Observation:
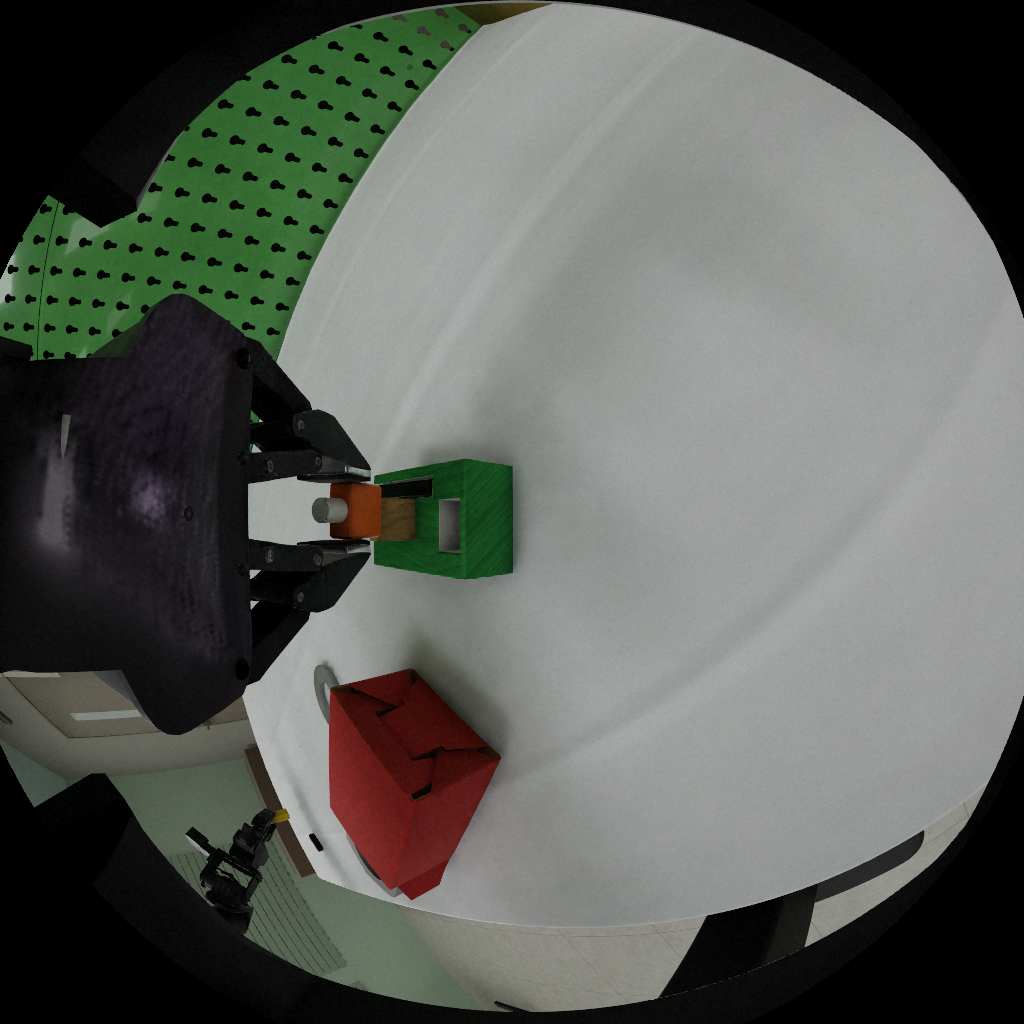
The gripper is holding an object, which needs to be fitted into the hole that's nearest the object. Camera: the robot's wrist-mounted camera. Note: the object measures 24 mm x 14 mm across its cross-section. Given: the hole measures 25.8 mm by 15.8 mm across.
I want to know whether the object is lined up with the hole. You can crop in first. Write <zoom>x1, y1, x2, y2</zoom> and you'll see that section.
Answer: <zoom>210, 330, 490, 610</zoom>
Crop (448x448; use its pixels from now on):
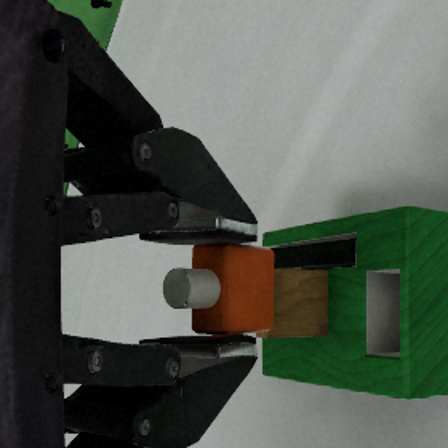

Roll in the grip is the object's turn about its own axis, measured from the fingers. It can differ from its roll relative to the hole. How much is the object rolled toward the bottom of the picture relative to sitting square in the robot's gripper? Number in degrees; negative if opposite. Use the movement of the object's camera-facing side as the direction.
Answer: 0.6

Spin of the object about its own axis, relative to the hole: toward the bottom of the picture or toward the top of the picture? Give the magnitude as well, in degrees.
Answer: down, 1.6 degrees

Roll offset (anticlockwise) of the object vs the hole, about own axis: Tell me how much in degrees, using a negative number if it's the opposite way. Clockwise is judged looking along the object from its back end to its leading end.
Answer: -1.6

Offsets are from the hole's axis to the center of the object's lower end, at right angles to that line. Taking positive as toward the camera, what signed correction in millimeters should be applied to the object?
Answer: +18.3 mm

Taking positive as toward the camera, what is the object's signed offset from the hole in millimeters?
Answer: -18.3 mm

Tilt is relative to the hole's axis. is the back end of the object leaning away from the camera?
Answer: no

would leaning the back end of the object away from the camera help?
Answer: yes

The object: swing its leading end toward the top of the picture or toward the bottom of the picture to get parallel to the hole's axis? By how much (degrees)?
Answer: down, 0.9 degrees

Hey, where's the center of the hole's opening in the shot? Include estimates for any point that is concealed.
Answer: (380, 312)

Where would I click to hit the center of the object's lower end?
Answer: (257, 289)

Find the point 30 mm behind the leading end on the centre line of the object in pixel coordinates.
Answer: (191, 288)

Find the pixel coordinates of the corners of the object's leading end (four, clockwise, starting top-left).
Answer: (241, 250), (276, 249), (275, 329), (240, 327)

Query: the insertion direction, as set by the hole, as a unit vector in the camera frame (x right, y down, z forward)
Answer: [0.66, 0.02, 0.75]

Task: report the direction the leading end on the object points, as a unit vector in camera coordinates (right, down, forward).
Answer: [0.24, 0.00, 0.97]

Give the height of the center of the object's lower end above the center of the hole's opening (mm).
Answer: 32.2 mm

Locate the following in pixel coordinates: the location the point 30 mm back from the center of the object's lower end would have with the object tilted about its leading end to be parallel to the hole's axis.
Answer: (162, 286)

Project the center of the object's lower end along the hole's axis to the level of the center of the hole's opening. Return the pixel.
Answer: (345, 291)
